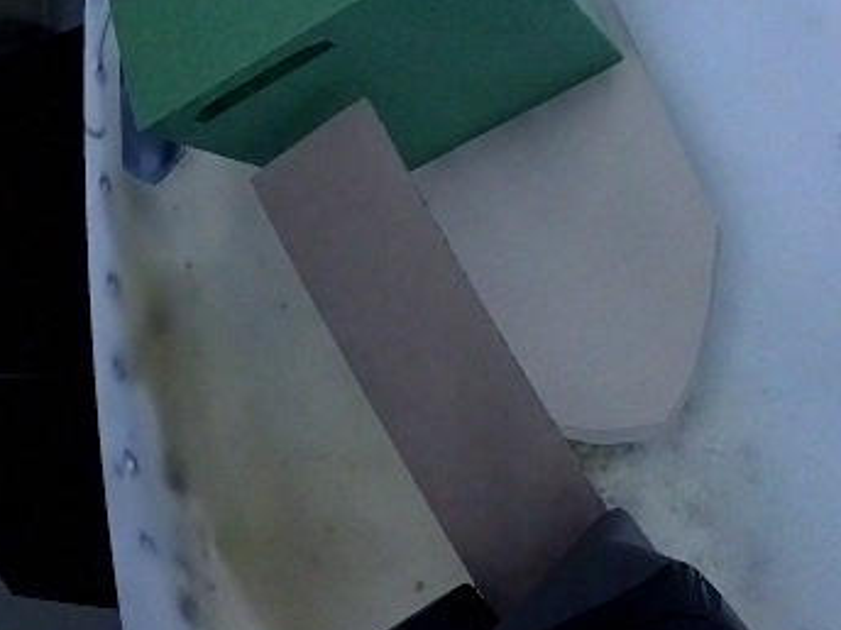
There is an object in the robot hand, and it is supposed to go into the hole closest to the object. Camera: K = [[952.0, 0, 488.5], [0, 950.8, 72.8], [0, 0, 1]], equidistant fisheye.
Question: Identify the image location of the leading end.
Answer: (305, 139)

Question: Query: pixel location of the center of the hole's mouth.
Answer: (259, 82)

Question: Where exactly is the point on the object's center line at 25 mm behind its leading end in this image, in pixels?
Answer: (377, 271)

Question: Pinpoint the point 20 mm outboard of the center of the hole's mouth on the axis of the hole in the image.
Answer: (294, 192)

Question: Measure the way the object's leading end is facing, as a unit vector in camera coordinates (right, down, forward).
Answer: [-0.50, -0.81, 0.30]

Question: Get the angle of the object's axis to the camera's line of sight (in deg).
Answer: 70

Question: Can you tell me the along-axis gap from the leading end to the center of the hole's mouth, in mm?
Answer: 9.8

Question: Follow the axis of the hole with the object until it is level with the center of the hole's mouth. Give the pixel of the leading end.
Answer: (289, 88)

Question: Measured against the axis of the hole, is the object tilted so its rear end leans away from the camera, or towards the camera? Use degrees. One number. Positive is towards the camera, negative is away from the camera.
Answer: -2

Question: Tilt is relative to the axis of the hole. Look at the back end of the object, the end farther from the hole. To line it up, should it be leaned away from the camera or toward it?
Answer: Toward it

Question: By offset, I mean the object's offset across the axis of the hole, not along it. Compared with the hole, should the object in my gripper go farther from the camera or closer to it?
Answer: It should go closer to the camera.

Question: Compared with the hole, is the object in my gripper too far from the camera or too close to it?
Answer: It's too far from the camera.

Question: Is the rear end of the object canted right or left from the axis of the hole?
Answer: right
